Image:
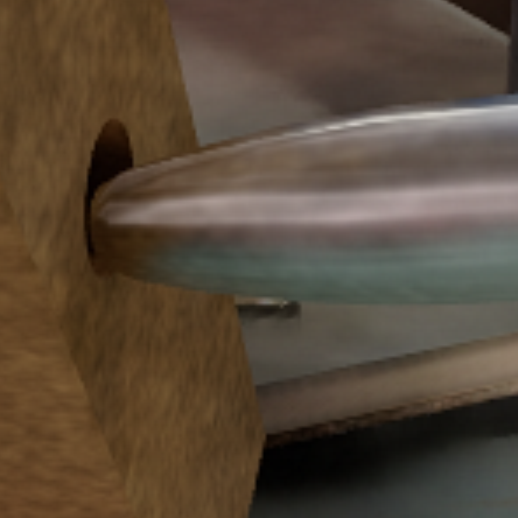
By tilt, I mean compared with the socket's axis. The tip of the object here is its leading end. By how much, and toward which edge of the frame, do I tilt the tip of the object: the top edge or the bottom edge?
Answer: 7.9° toward the top edge

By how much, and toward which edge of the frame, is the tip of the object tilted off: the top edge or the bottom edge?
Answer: 7.9° toward the bottom edge

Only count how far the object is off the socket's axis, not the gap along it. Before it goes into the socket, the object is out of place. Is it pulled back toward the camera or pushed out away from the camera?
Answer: Pulled back

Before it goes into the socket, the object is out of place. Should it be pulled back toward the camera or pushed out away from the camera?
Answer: Pushed out

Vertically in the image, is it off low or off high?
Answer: Low

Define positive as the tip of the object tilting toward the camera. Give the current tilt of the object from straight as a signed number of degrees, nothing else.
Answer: -12.2

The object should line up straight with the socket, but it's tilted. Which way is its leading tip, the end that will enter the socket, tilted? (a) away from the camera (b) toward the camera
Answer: a

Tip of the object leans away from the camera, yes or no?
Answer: Yes
